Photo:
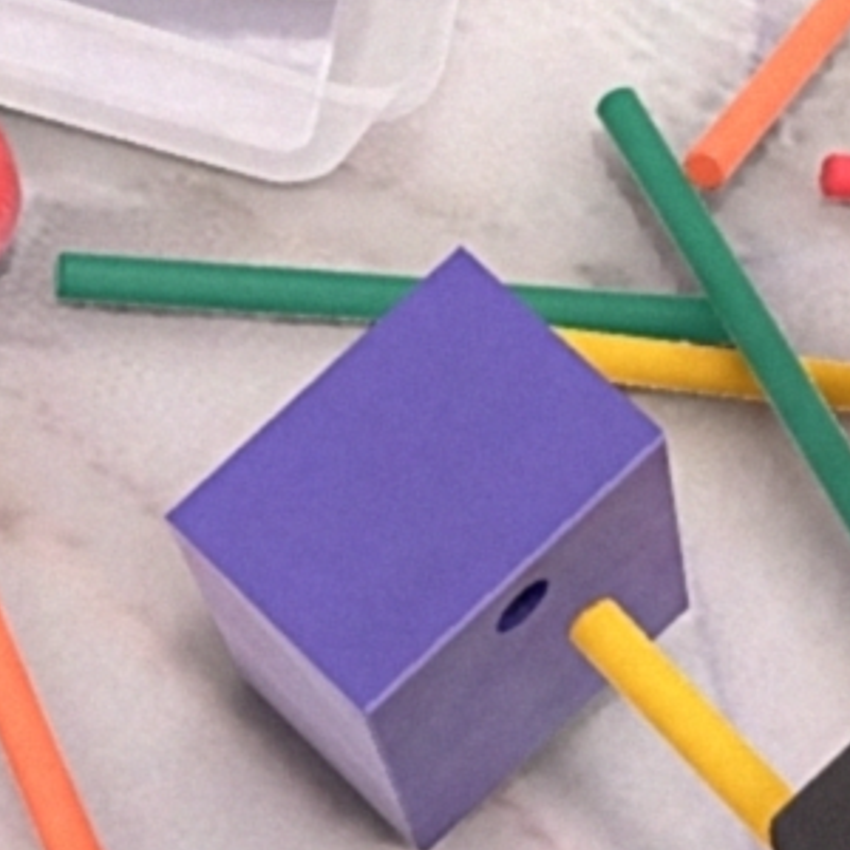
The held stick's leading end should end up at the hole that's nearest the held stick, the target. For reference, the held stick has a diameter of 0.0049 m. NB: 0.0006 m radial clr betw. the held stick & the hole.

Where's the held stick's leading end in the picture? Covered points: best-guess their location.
[587, 616]
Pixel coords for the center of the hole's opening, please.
[522, 606]
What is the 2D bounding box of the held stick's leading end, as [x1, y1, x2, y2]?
[566, 596, 609, 636]
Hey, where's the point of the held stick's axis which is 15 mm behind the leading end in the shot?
[707, 742]
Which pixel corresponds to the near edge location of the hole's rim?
[514, 598]
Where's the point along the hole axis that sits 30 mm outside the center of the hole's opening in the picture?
[773, 845]
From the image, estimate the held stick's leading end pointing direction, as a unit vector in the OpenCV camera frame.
[-0.64, -0.72, 0.27]
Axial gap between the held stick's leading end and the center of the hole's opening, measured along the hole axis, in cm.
0.5 cm
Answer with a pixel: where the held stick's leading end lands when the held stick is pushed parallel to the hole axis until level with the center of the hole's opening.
[550, 581]
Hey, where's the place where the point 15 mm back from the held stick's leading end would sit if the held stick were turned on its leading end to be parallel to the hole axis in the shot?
[712, 734]
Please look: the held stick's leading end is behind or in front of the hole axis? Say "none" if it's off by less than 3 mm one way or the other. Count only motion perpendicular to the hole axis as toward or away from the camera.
none
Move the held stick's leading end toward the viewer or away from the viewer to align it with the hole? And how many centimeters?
Toward, 0.1 cm
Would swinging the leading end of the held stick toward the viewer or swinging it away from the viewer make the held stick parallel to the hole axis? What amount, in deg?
Away, 3 deg
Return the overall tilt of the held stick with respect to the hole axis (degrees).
4 deg
